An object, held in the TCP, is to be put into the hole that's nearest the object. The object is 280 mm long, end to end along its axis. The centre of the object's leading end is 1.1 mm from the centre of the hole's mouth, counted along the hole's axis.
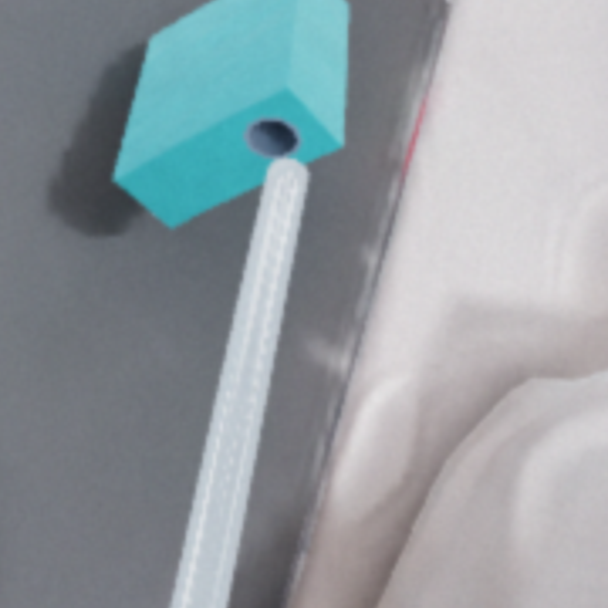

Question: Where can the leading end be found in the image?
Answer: (289, 166)

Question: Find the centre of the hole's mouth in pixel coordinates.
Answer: (272, 138)

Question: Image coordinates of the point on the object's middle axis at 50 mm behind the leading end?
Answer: (248, 365)

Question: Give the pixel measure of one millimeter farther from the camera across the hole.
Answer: 4.4

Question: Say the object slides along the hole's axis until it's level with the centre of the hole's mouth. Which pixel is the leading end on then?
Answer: (290, 162)

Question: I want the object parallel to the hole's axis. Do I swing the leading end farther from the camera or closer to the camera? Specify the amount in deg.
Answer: closer, 1°

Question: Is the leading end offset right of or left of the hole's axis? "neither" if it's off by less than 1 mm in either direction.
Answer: right

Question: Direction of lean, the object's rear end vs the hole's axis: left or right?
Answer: left

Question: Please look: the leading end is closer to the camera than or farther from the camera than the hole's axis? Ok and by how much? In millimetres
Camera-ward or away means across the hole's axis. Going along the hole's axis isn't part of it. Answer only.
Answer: farther, 5.2 mm

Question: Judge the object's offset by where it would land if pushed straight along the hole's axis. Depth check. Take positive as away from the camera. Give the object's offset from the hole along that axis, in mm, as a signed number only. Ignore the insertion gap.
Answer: +5.2
